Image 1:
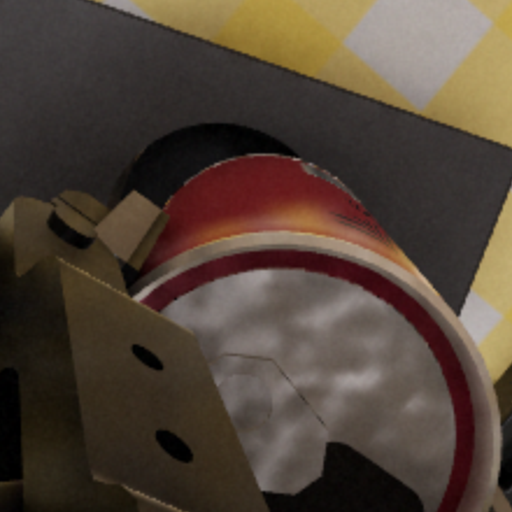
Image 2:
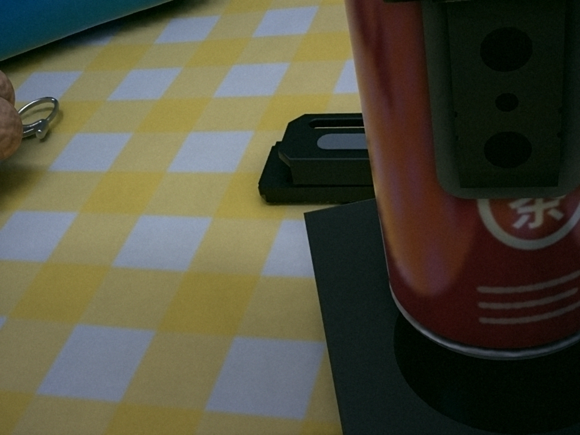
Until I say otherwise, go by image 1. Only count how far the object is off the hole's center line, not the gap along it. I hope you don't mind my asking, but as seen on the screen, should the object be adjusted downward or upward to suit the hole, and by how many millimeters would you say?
Upward, 5.3 mm

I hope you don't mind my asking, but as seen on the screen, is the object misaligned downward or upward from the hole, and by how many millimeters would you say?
Downward, 5.3 mm

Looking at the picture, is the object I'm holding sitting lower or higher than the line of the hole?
lower

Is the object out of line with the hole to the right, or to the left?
right

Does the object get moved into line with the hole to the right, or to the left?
left
